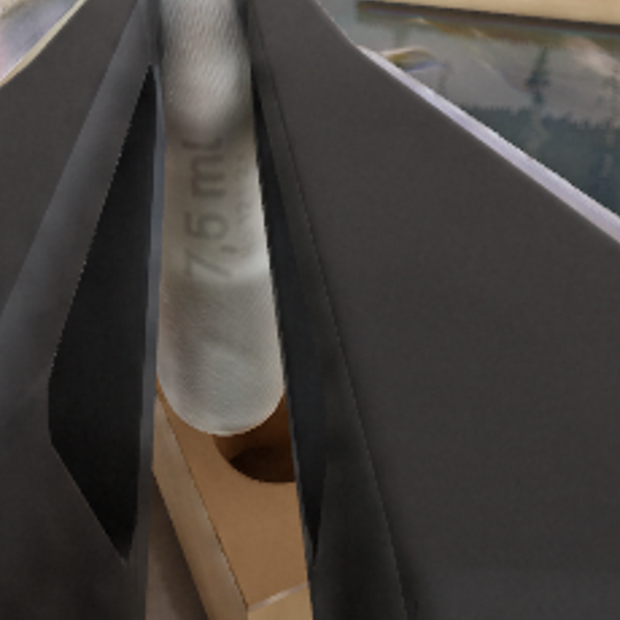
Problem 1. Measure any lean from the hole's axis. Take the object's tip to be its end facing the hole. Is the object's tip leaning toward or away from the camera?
It's leaning away from the camera.
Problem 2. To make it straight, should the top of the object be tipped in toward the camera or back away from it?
It should be tipped 7 degrees back away from the camera.
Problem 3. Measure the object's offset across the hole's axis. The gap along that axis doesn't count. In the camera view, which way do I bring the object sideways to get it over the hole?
To the right
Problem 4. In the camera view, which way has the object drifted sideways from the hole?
To the left
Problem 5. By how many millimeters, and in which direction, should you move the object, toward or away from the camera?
8.0 mm away from the camera
